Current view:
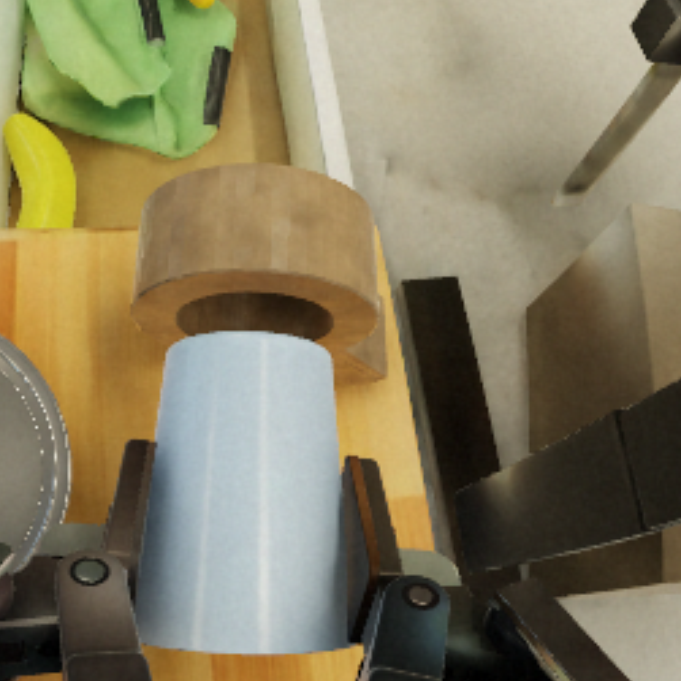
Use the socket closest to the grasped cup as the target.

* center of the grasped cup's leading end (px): [248, 354]
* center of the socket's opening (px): [254, 323]
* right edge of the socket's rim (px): [334, 325]
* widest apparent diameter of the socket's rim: 160 px
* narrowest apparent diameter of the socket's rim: 58 px
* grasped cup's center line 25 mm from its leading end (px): [245, 461]
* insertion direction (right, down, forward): [0.03, -0.85, 0.53]
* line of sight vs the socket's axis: 69°
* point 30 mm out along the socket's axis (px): [251, 430]
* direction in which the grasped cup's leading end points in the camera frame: [0.02, -0.87, 0.49]
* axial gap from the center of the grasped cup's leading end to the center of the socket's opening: 18 mm
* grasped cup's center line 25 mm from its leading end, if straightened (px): [245, 460]
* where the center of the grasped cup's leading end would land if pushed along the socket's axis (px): [251, 282]
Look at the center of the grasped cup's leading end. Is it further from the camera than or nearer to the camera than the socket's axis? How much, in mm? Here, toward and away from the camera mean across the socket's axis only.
27 mm nearer
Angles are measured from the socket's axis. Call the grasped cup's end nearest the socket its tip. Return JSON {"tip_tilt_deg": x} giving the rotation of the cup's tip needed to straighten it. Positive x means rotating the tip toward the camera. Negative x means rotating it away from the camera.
{"tip_tilt_deg": -3}
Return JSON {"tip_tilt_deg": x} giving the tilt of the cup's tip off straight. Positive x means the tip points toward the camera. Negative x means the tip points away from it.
{"tip_tilt_deg": 3}
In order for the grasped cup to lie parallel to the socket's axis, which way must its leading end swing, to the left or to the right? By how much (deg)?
0°
